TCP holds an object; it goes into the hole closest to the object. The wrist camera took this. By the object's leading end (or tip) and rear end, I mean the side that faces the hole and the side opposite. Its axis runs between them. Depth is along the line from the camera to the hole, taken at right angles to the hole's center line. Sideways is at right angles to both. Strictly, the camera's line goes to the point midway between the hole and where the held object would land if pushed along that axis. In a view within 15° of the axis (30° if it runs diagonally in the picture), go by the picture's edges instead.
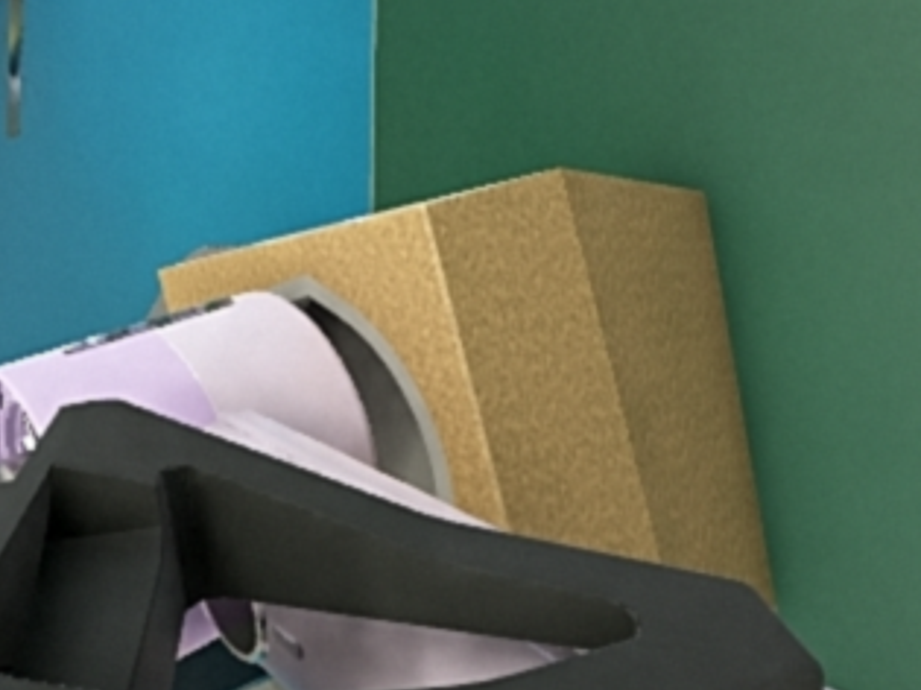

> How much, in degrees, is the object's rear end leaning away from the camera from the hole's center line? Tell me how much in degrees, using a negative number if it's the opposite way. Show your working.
If it were straight, the object would be seen about 60° from end-on
It's seen about 62° from end-on
Its rear end leans 62 - 60 = 2° away from the camera, so its leading end points toward the camera
=> 2

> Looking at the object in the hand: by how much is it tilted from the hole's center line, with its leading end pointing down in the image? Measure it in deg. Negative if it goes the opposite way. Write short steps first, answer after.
Leading end at (293, 425)
10 mm back along its center line: (255, 441)
If it were straight, that would be at (256, 441)
The difference has a component of 0.6 px up in the image
At about 4.65 px/mm, that's 0.6 / 4.65 = 0.1 mm
Its rear end leans asin(0.1 / 10) = 1° that way, so its leading end points down in the image
=> 1
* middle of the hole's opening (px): (328, 450)
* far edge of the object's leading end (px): (240, 451)
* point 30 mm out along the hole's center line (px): (213, 504)
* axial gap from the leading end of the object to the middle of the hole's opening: 4.4 mm
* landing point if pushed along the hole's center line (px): (309, 418)
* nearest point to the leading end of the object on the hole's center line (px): (313, 457)
